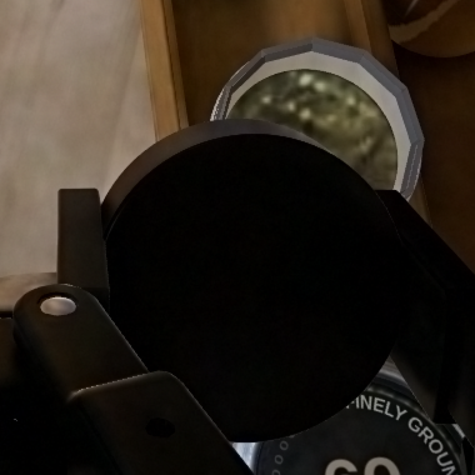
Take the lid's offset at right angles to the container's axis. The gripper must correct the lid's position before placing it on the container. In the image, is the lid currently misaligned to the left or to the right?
To the left
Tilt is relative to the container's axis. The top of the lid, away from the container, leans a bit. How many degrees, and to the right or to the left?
13° to the right
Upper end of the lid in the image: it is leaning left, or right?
right
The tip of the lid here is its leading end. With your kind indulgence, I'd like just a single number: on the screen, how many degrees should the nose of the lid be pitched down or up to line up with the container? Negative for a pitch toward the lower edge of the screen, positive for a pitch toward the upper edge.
-20°
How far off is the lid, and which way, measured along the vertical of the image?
25.8 mm toward the bottom
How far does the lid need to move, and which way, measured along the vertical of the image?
25.8 mm toward the top
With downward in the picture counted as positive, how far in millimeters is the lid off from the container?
+25.8 mm
